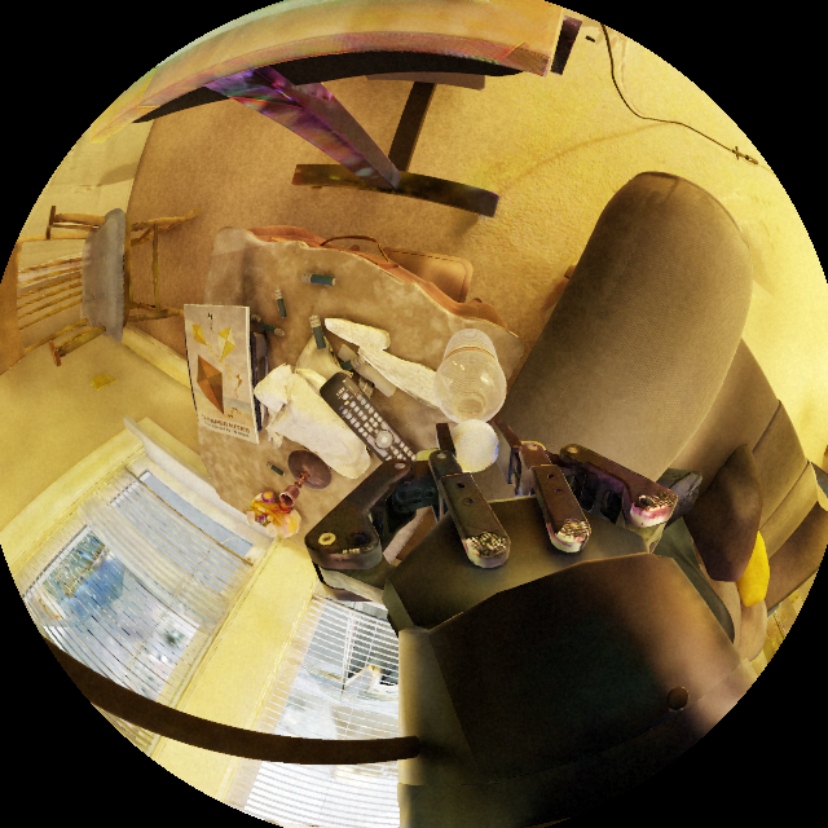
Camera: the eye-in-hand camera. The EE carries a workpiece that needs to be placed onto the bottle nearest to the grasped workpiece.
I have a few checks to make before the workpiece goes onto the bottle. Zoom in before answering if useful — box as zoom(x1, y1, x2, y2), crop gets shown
zoom(400, 340, 530, 470)
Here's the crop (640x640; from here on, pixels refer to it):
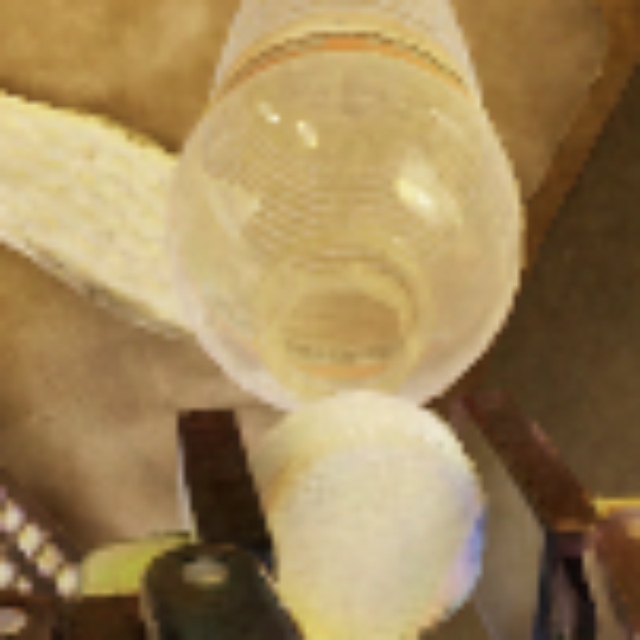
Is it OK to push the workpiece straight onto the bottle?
No. Swing the workpiece's back end 11° left and 5° away from the camera, pivoting on its leading end. Shift the workpiece 2.0 mm left and 5.1 mm away from the camera. Then slide it straight on.
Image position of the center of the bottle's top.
[341, 348]
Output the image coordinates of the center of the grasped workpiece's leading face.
[352, 507]
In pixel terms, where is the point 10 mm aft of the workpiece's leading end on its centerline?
[369, 546]
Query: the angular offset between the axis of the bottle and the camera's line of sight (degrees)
25°
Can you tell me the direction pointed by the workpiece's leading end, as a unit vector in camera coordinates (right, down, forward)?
[-0.01, -0.35, 0.94]
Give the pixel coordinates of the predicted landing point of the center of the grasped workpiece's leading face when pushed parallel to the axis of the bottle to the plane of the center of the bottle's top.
[355, 317]
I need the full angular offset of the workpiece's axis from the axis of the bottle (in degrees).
13°
